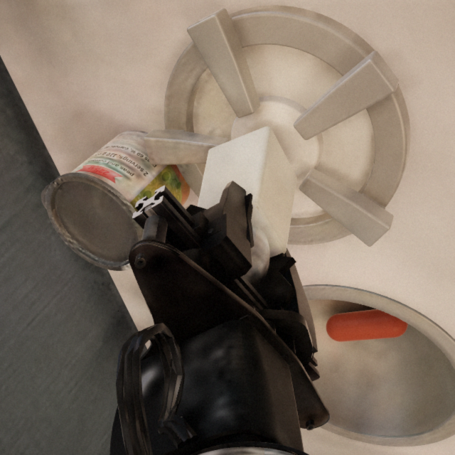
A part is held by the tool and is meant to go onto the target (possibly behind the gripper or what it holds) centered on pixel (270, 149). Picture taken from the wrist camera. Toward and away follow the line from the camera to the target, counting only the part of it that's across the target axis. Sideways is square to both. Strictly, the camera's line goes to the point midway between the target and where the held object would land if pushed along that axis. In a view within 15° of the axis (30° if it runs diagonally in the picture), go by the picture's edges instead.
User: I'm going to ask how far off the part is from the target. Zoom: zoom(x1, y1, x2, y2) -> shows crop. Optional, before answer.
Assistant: zoom(170, 70, 310, 210)
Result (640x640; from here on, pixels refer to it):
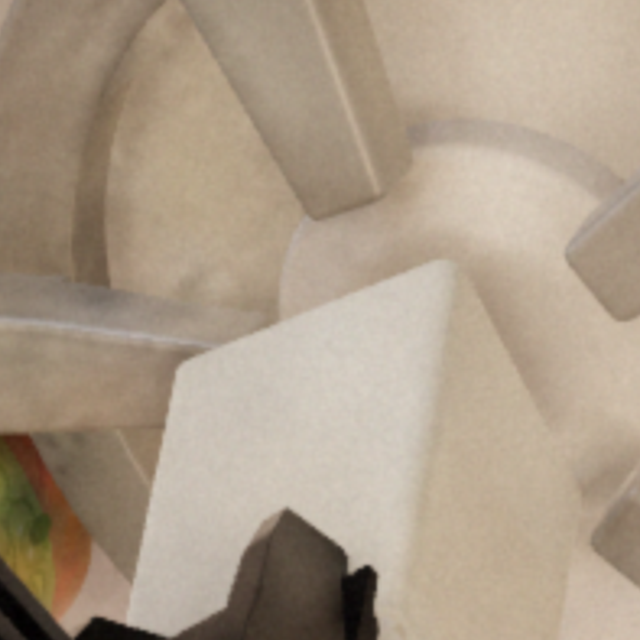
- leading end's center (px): [380, 434]
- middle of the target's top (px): [461, 364]
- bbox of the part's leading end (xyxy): [168, 249, 588, 597]
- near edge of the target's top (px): [545, 251]
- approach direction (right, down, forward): [0.40, -0.57, 0.72]
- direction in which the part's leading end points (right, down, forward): [0.14, -0.65, 0.75]
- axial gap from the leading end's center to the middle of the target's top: 18.7 mm
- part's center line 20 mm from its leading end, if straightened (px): [308, 531]
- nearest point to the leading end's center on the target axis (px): [402, 444]
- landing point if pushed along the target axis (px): [440, 354]

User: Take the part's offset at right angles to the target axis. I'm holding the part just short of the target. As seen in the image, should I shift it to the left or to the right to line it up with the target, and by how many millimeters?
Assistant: To the right, 2.5 mm

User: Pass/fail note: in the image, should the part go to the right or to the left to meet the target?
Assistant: To the right

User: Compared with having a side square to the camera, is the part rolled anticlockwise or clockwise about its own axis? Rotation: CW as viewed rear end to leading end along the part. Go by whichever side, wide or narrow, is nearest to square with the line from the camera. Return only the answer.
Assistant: anticlockwise

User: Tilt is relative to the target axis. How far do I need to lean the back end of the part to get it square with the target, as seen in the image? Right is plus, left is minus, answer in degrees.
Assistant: -15°

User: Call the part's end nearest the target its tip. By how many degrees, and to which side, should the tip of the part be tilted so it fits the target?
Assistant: 15° to the right
